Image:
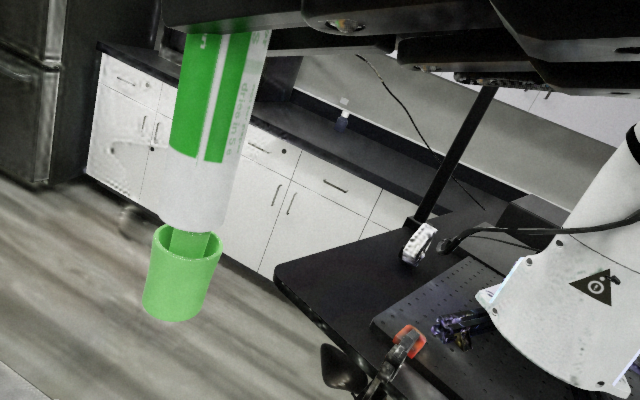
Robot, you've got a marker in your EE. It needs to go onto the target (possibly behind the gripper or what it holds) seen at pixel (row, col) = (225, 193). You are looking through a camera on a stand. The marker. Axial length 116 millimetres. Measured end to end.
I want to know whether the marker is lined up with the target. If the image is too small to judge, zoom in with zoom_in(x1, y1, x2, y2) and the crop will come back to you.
zoom_in(120, 90, 270, 240)
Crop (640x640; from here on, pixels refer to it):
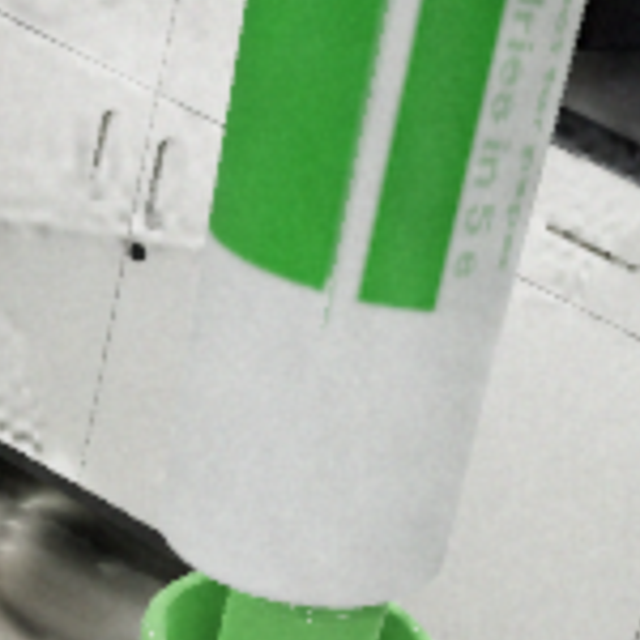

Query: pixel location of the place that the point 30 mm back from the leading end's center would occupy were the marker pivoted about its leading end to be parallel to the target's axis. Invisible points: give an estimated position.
(430, 81)

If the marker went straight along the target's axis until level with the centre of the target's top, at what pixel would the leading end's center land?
(292, 586)

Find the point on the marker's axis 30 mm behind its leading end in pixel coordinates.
(404, 69)

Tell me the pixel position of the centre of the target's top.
(315, 577)

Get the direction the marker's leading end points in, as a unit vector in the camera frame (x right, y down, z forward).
[-0.30, 0.89, 0.34]

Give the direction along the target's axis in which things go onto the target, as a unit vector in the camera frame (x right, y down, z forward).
[-0.36, 0.86, 0.36]

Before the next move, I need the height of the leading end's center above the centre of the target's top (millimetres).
3 mm

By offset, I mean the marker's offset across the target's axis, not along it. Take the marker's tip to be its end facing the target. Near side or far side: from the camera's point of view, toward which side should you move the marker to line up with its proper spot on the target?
Far side

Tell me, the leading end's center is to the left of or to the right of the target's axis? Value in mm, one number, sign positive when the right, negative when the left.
-1

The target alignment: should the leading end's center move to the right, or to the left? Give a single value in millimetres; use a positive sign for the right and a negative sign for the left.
1

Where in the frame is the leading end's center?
(304, 542)

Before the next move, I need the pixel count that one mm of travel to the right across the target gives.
16.4

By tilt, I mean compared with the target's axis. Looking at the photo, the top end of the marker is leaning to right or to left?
left

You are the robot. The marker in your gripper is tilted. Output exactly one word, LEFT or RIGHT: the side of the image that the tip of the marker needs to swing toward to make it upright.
LEFT

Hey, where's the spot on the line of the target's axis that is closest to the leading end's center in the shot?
(327, 534)
